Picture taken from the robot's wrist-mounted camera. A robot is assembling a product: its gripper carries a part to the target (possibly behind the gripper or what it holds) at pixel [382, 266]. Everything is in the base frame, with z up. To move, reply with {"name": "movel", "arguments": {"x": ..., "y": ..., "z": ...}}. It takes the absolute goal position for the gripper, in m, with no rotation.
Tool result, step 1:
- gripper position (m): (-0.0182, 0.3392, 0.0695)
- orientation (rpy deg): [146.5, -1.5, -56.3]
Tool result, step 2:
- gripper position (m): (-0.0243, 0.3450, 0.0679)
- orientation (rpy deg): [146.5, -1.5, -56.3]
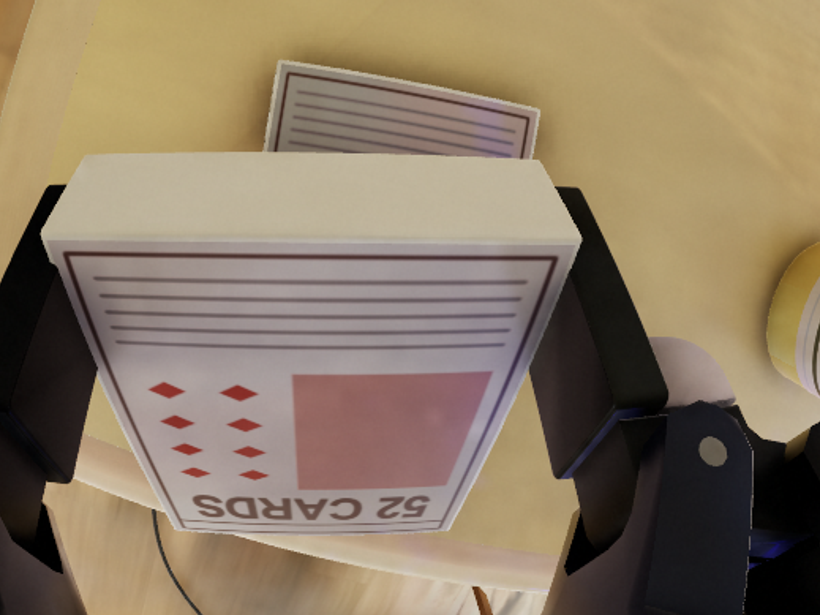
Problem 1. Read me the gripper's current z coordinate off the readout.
0.0679 m

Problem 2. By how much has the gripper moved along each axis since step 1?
(-0.0061, 0.0058, -0.0016)

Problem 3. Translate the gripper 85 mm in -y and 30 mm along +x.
{"name": "movel", "arguments": {"x": 0.0057, "y": 0.2600, "z": 0.0679}}
